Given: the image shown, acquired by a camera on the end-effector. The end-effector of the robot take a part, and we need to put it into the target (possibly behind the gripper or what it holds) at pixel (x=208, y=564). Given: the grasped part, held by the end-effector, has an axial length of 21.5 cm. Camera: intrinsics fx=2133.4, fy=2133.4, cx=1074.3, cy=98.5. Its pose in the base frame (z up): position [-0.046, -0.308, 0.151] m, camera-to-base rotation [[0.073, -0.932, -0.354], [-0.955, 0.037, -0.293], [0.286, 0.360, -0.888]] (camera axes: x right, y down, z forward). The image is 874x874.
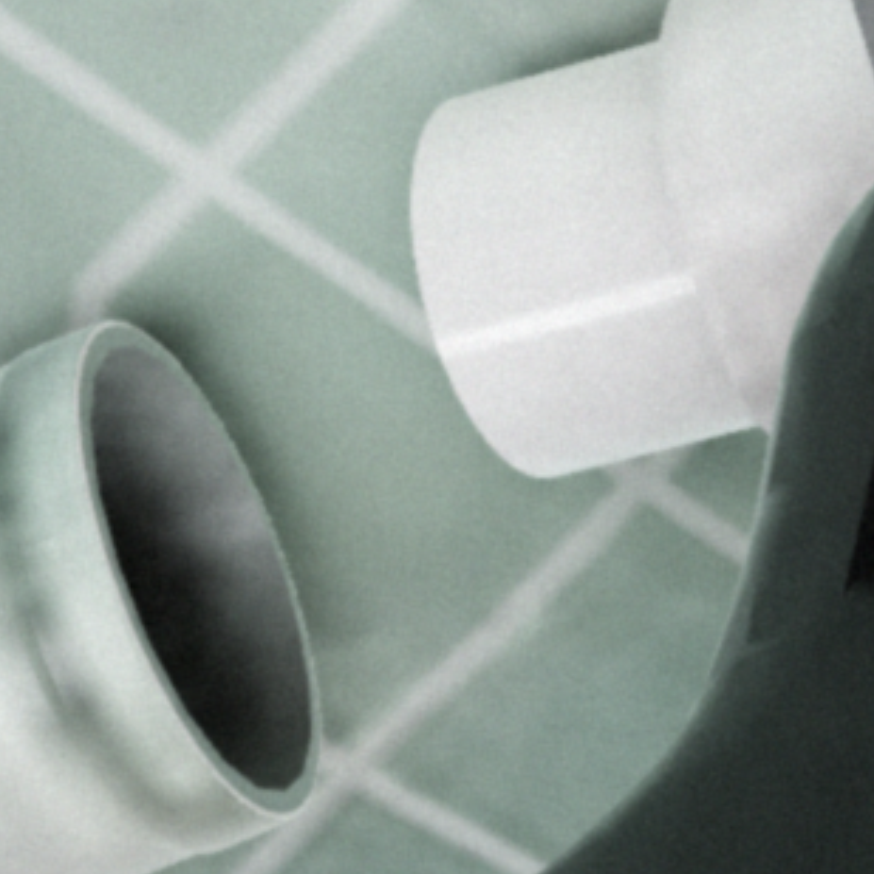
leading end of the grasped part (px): (511, 285)

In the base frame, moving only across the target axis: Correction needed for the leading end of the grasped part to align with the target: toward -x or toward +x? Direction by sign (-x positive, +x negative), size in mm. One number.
5.5

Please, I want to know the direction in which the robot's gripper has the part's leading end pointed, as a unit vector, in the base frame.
[-0.36, 0.88, -0.31]

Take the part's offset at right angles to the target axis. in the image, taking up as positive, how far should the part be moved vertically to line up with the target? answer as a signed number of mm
-10.7 mm

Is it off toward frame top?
Yes
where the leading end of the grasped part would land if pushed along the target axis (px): (186, 415)

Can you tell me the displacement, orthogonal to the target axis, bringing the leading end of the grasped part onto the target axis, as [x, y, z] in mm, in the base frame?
[-5.5, -2.0, 12.2]
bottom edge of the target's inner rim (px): (295, 784)

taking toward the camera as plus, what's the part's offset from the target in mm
-8.2 mm

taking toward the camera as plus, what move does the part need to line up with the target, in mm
+8.2 mm

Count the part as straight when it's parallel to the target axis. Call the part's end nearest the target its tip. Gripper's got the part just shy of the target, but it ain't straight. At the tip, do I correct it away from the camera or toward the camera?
Toward

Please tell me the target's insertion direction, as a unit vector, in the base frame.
[-0.36, 0.93, -0.01]
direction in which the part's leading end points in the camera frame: [-0.96, 0.26, 0.14]
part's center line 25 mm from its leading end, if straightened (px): (815, 163)
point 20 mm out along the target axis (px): (476, 454)
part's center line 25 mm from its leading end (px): (816, 204)

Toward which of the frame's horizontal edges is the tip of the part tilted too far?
Toward the top edge

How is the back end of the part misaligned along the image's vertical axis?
Tilted down
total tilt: 17°
